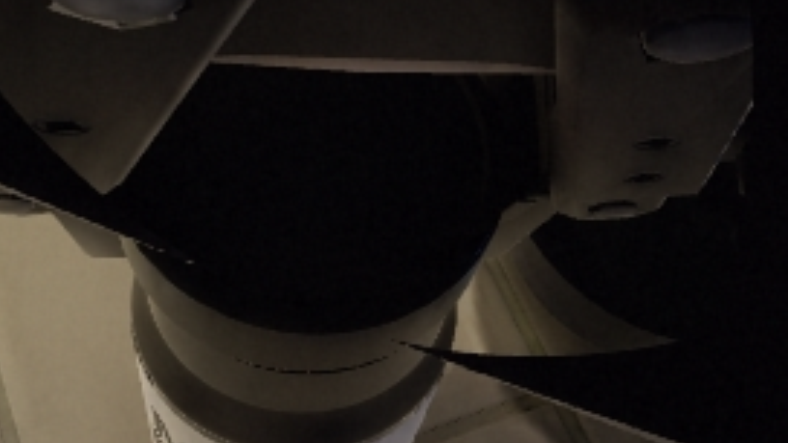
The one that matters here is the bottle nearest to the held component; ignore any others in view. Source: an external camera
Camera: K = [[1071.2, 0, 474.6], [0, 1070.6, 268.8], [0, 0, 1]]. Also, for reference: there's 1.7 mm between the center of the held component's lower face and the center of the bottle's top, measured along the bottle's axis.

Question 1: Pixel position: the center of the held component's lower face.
(307, 199)
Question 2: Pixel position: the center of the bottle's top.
(308, 224)
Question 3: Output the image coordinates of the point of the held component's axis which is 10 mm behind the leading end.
(312, 158)
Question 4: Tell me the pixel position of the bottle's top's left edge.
(139, 203)
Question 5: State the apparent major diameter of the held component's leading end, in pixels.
370
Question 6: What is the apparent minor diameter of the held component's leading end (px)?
324
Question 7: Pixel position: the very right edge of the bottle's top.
(468, 243)
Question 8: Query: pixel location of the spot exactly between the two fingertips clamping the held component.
(301, 185)
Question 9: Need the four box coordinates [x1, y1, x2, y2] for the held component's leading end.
[116, 46, 485, 373]
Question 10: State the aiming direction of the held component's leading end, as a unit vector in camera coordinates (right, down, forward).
[-0.20, 0.40, 0.89]
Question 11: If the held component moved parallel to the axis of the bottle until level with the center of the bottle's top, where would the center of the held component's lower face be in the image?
(306, 206)
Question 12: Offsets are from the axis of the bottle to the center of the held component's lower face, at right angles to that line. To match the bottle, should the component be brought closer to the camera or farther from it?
Closer
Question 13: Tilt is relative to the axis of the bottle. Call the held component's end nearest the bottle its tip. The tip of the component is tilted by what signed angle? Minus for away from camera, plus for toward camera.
-4°
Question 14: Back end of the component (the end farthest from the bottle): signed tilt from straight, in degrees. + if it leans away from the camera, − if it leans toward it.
-4°
